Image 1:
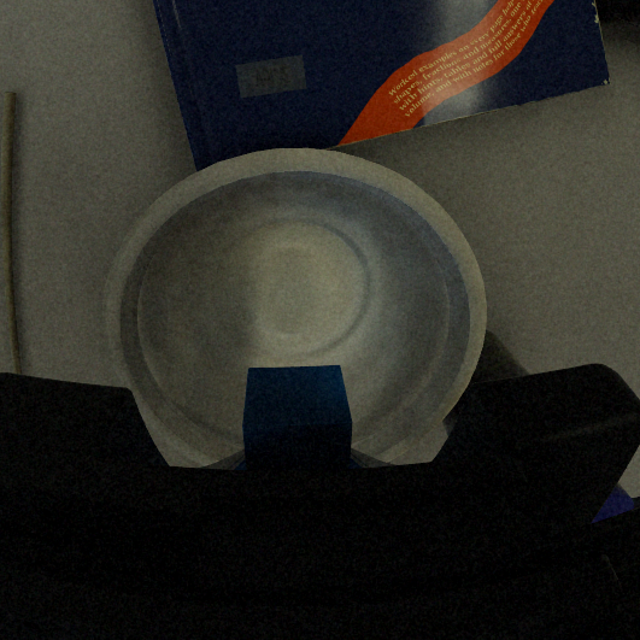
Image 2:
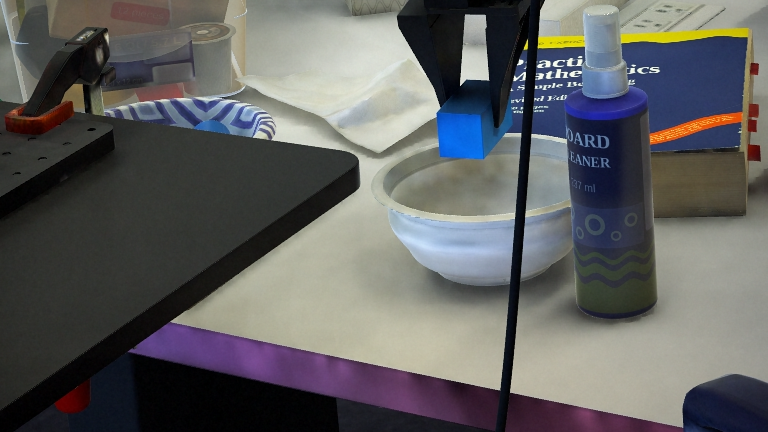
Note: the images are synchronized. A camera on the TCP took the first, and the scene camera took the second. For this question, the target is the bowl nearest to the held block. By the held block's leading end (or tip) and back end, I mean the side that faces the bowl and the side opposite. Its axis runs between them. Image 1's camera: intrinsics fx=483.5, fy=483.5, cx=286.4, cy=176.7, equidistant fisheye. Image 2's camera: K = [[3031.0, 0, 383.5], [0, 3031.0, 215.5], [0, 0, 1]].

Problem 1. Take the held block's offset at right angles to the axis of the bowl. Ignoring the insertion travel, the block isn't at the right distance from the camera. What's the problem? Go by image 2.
It's too close to the camera.
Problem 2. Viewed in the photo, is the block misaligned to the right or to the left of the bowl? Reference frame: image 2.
Left
